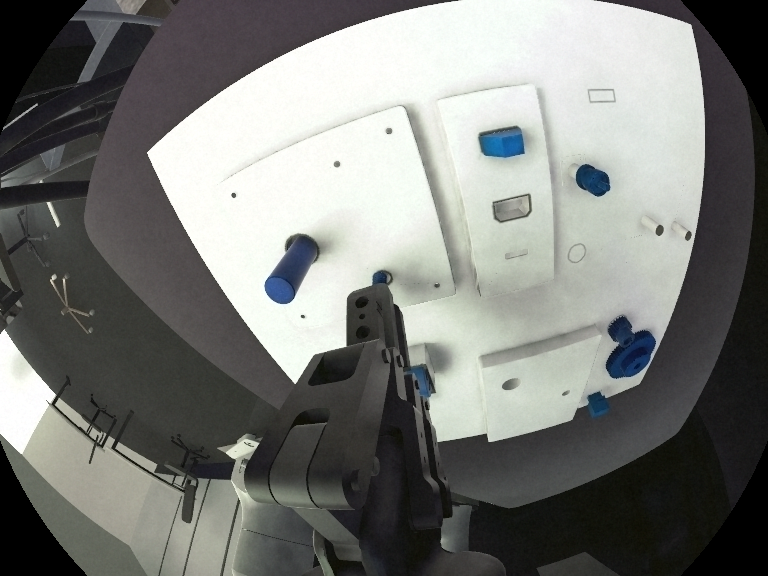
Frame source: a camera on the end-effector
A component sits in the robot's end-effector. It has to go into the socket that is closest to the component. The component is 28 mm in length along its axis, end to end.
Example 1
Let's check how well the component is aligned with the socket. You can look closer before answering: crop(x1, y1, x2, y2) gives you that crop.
crop(330, 220, 430, 320)
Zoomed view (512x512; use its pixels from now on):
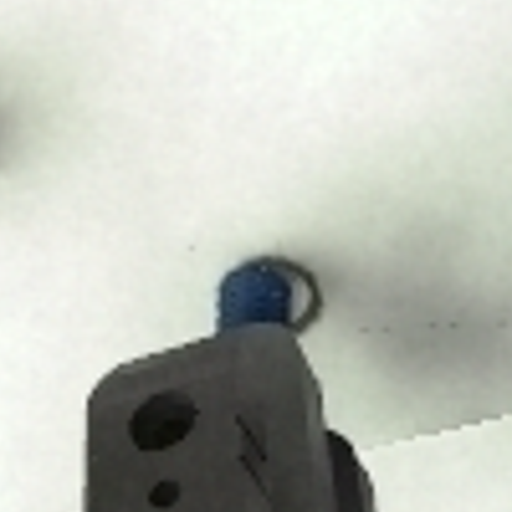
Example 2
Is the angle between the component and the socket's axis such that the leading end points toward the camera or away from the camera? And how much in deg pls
Unclear from this view: somewhere between 22.0° toward and 8.0° away. A closer look or another angle would help.
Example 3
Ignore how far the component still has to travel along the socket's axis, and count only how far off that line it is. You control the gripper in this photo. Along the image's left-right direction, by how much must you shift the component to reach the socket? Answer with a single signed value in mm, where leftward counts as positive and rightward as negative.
-1.6 mm
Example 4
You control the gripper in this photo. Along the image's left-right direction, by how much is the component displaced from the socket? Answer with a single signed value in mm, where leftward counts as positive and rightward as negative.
+1.6 mm
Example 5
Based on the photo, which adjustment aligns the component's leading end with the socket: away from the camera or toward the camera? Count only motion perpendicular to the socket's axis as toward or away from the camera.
away
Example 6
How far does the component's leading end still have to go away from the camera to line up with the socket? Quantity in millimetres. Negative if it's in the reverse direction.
3.2
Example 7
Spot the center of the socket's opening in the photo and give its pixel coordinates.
(269, 301)
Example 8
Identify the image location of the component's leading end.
(256, 287)
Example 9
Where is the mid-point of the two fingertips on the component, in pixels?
(237, 475)
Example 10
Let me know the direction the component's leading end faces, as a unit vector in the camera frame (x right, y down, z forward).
[0.06, -0.77, 0.64]
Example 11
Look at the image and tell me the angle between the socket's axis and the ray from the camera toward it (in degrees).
33.5
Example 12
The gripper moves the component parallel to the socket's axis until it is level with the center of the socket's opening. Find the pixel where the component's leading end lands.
(257, 276)
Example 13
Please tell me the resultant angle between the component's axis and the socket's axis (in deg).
14.9
